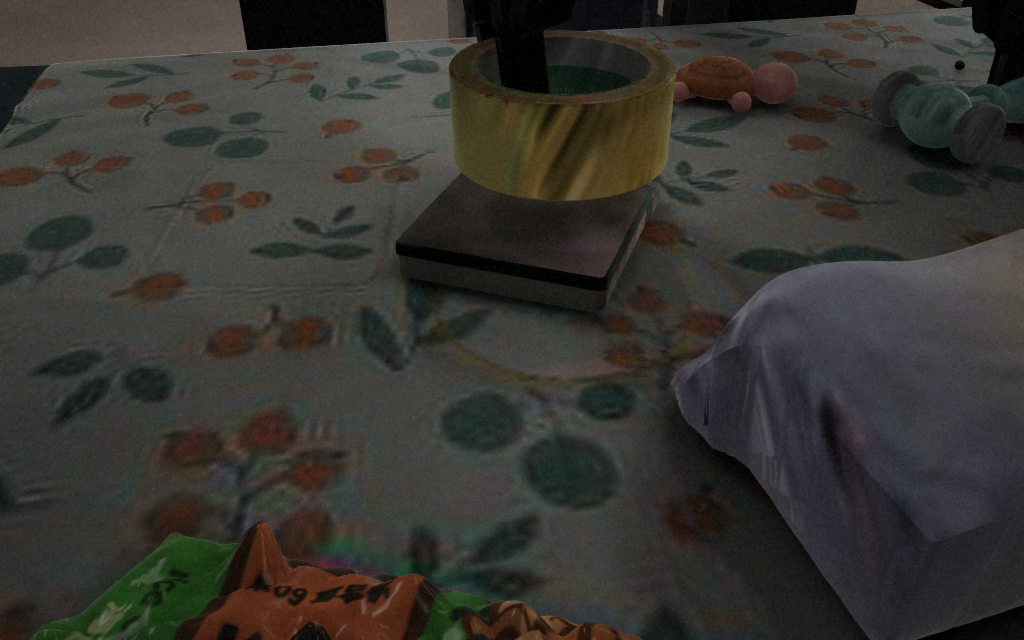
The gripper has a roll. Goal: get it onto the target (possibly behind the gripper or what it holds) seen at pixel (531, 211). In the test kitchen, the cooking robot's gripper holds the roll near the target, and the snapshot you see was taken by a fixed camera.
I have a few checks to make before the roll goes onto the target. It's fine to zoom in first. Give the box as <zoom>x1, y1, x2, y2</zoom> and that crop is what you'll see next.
<zoom>260, 0, 760, 500</zoom>
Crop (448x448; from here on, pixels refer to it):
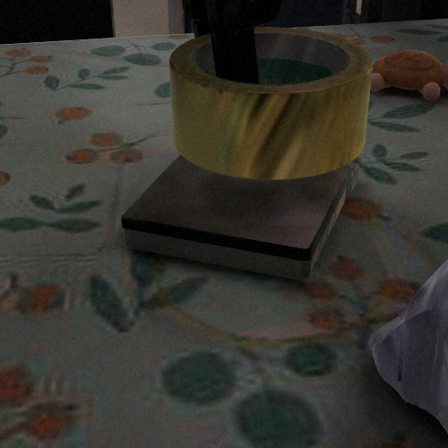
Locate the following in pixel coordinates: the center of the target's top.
(243, 189)
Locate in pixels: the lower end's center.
(268, 137)
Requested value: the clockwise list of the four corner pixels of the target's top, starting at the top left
(190, 141), (354, 165), (310, 251), (117, 217)
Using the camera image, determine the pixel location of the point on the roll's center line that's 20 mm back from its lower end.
(269, 100)
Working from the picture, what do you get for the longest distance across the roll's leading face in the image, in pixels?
191
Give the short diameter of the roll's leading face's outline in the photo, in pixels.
79
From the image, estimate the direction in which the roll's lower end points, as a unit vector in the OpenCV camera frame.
[0.01, 0.82, 0.57]
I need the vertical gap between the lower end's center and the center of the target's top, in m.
0.023
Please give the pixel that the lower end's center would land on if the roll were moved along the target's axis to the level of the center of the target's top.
(267, 177)
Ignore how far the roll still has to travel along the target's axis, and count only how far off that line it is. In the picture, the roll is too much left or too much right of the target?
Too much right
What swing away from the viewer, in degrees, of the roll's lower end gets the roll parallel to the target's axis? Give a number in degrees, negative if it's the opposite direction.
-1
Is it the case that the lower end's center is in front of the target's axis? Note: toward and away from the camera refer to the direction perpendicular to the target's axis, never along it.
No
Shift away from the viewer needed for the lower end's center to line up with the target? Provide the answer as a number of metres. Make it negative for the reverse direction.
-0.016
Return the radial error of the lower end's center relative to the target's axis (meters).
0.020
